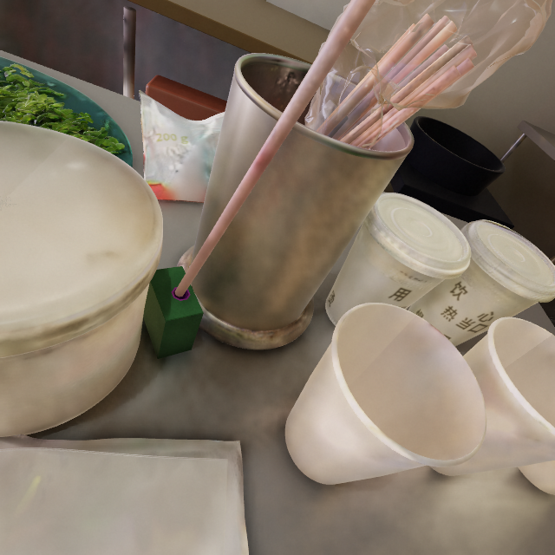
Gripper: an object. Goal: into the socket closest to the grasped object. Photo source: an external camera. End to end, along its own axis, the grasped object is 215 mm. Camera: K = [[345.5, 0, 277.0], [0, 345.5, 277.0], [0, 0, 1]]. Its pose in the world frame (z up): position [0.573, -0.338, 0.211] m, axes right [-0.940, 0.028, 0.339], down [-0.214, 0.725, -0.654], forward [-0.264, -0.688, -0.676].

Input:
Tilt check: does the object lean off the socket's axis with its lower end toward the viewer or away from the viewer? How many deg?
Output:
away, 8°
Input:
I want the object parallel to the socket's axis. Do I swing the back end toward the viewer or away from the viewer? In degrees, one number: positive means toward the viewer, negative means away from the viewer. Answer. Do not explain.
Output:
-8
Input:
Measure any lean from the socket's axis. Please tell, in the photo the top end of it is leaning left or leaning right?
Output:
right
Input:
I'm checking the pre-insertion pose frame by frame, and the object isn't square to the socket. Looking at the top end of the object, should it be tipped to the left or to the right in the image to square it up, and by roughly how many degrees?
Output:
To the left, about 10°
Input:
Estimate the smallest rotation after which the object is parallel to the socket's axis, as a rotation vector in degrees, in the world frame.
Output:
[8, 10, 0]
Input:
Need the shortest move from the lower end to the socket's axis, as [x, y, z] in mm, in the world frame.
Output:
[-1.0, -1.2, 0.0]
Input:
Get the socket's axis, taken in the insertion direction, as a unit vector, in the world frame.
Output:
[0.00, 0.00, -1.00]
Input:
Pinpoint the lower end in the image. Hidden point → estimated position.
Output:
(179, 293)
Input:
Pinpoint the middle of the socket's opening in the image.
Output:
(180, 293)
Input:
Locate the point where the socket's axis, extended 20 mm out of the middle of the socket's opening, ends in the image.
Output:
(186, 271)
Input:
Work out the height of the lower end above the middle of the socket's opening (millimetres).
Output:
1.5 mm
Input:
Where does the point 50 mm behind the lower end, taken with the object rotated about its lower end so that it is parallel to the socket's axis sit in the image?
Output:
(194, 230)
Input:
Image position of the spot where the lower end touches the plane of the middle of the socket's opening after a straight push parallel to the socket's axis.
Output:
(179, 294)
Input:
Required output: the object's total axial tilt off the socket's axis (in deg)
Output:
13°
